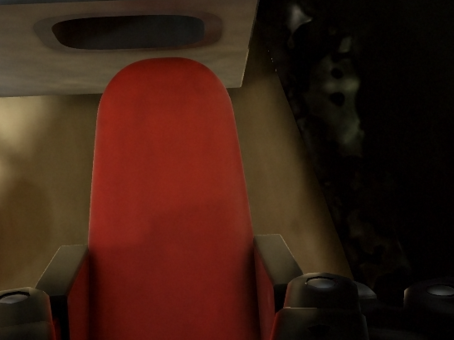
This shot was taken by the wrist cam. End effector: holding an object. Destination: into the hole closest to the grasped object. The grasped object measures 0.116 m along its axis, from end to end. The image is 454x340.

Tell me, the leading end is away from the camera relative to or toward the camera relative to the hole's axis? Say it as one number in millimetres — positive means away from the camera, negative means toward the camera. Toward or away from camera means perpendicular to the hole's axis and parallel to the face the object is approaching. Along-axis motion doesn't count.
5.0
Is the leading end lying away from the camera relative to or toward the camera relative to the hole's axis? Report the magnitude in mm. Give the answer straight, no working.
5.0 mm away
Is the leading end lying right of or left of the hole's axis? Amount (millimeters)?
8.4 mm right
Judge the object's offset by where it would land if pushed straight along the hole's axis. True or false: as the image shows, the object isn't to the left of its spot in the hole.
True
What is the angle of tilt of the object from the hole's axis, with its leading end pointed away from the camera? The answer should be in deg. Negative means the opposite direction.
6
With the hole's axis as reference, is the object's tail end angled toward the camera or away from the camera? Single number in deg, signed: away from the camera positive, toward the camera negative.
-6
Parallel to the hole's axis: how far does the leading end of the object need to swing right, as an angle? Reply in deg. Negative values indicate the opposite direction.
0
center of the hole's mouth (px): [130, 33]
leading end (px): [163, 65]
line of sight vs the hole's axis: 69°
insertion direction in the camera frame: [-0.04, -0.98, 0.20]
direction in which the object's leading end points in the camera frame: [-0.06, -0.95, 0.31]
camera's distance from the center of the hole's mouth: 16.5 cm
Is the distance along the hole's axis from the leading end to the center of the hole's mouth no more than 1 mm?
no
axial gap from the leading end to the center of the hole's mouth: 7.0 mm
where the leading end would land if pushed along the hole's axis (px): [163, 39]
